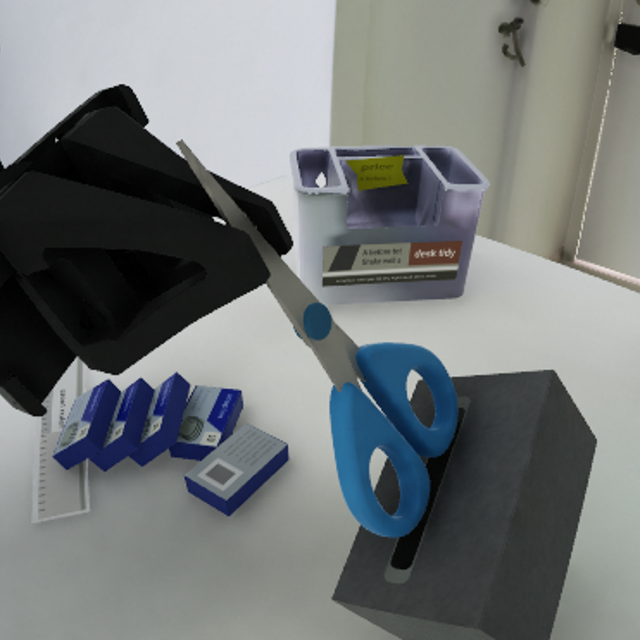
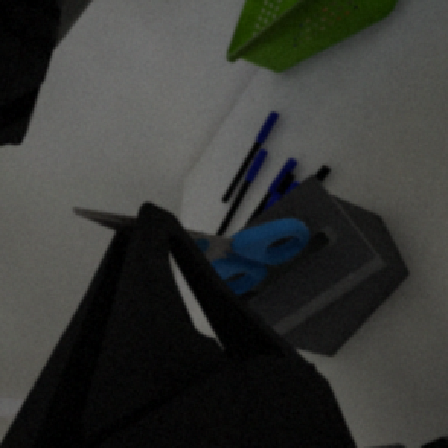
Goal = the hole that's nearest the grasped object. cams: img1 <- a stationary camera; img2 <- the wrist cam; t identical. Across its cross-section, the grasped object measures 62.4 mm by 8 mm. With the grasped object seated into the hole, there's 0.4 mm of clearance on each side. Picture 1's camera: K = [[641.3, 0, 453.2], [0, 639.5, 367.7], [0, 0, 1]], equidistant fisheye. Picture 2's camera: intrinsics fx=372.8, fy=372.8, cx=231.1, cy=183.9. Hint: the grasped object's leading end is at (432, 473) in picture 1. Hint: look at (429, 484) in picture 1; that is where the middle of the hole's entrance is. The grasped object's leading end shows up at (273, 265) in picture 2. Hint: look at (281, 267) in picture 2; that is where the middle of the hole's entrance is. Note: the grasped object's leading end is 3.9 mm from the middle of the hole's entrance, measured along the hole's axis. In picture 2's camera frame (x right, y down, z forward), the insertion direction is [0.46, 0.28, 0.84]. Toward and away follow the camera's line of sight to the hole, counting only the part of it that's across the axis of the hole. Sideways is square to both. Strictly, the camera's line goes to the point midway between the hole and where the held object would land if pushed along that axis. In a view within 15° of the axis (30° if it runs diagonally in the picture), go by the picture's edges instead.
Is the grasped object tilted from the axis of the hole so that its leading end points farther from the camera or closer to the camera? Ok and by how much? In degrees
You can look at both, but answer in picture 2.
Closer, 5 degrees
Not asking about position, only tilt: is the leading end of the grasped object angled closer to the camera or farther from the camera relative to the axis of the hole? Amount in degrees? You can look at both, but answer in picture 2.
Closer, 5 degrees
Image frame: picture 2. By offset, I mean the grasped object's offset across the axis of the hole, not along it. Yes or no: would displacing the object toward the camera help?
Yes
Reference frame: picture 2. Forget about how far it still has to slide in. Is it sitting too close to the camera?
No
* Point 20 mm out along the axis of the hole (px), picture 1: (397, 453)
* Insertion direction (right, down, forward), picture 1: [0.48, 0.61, 0.64]
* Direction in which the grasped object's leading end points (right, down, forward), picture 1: [0.41, 0.65, 0.64]
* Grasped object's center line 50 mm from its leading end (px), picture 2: (226, 251)
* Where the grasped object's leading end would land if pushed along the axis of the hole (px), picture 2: (276, 265)
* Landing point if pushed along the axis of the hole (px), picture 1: (438, 479)
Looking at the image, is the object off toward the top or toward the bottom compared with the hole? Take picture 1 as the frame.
It's off toward the top of the image.
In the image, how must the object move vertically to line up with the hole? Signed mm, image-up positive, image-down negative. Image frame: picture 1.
-3.3 mm
